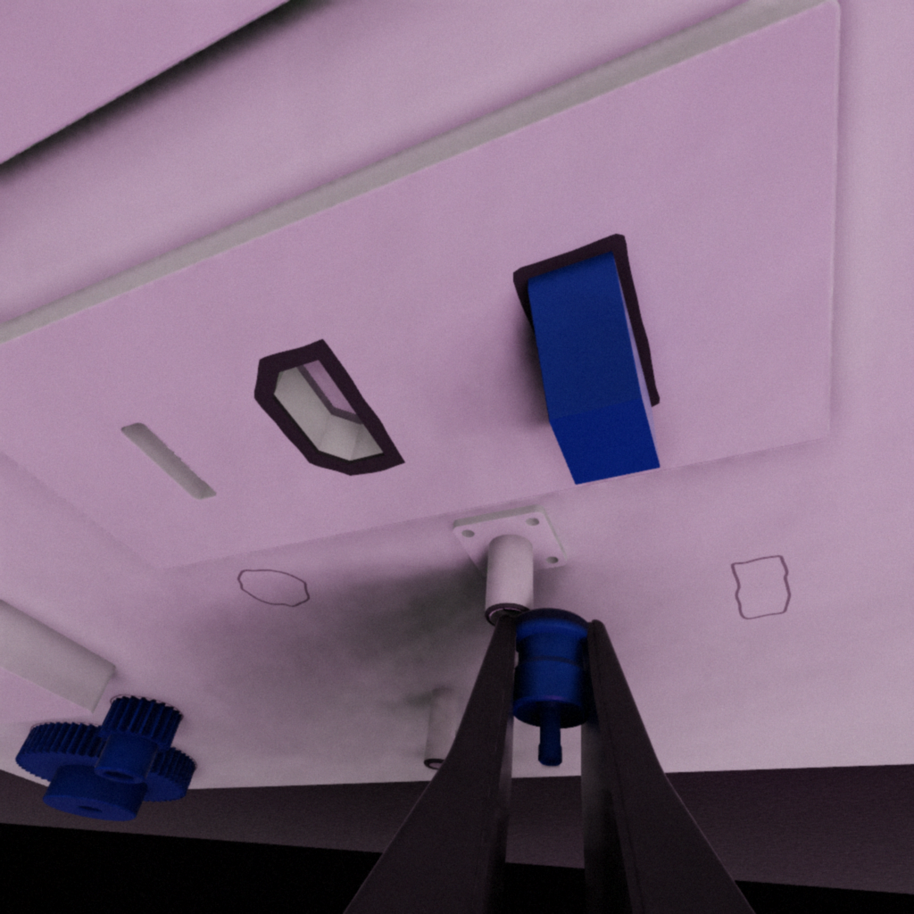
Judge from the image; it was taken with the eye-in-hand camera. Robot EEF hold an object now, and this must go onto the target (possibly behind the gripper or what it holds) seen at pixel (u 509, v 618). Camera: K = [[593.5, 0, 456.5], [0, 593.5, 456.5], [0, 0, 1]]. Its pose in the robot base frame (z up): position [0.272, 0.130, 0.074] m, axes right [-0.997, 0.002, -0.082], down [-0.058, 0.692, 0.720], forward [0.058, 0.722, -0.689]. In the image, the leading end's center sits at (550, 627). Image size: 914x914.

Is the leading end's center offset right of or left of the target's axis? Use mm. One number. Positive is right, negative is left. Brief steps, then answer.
Leading end at (550, 627), target at (509, 618)
Gap along the axis ≈ 0.5 mm
Pushed straight on, it lands at (550, 624)
Its miss has a component of 41.4 px right
Scale that way ≈ 5.88 px/mm
Offset = 41.4 / 5.88 = 7.0 mm
=> +7.0

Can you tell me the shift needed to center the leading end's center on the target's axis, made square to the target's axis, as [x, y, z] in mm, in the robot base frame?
[7.2, -1.0, 0.0]

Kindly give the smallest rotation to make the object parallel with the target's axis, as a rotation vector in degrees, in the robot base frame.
[0, -2, 0]

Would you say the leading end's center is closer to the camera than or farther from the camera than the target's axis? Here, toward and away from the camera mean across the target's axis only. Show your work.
Leading end at (550, 627), target at (509, 618)
Gap along the axis ≈ 0.5 mm
Pushed straight on, it lands at (550, 624)
Its miss has a component of 4.6 px farther from the camera
Scale that way ≈ 2.89 px/mm
Offset = 4.6 / 2.89 = 1.6 mm
=> Farther

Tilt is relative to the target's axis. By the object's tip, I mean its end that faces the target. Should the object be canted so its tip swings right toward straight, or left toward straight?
Left

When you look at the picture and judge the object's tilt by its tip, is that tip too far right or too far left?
The tip is too far right.

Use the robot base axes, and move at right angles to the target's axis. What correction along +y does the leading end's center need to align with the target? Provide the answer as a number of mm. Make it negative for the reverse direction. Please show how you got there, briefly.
Move right ≈ -7.0 mm, along [-1.00, -0.09, 0.00]
Move farther from the camera ≈ -1.6 mm, along [-0.09, 1.00, 0.00]
y: -7.0 × -0.09 + -1.6 × 1.0 = -1.0 mm
=> -1.0
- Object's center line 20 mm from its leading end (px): (550, 751)
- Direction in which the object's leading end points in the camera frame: [0.11, -0.72, 0.68]
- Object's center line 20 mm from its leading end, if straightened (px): (554, 751)
